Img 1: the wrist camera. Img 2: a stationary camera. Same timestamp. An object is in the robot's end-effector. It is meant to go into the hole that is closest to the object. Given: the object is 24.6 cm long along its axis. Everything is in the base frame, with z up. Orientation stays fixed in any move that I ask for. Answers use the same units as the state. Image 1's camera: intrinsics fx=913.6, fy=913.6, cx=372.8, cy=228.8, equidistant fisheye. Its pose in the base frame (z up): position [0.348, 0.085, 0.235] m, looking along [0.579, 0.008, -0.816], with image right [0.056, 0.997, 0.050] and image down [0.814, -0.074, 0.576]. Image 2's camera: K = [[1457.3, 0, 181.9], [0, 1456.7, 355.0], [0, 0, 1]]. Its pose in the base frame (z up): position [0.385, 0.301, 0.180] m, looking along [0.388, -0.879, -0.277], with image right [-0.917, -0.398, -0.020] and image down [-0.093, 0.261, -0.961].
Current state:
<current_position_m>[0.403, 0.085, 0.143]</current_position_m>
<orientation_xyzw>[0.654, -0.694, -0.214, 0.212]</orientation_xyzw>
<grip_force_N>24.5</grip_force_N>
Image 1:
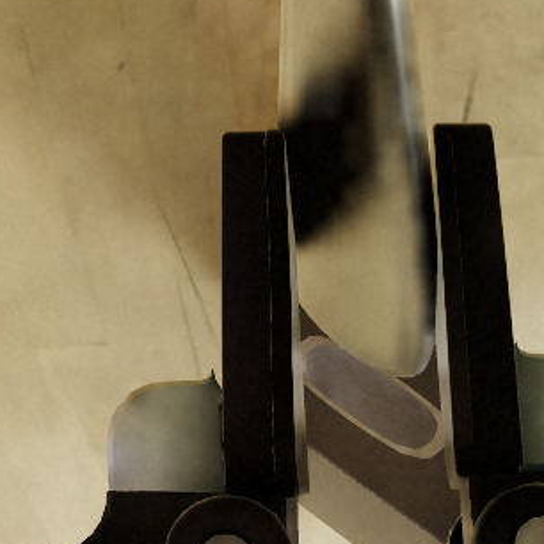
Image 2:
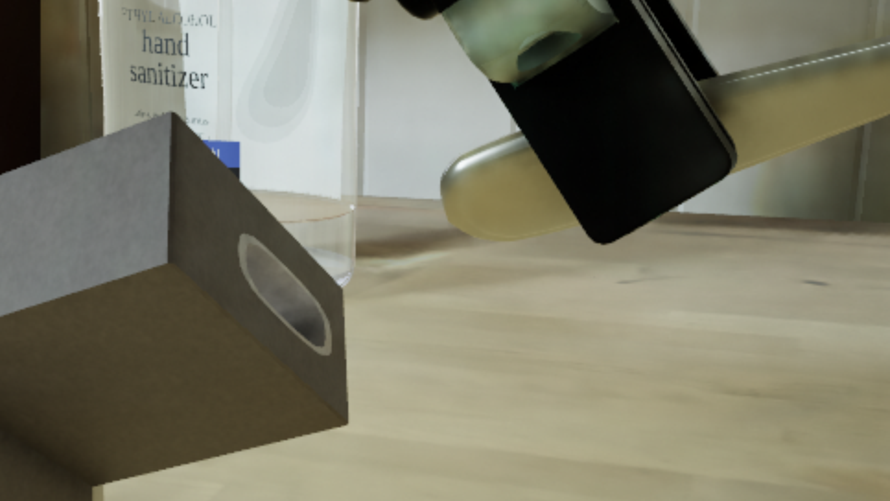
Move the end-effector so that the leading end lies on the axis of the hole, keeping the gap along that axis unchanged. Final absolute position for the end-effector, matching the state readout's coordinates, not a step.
[0.401, 0.085, 0.138]

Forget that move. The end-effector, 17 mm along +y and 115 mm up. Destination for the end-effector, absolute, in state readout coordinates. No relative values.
[0.403, 0.102, 0.258]
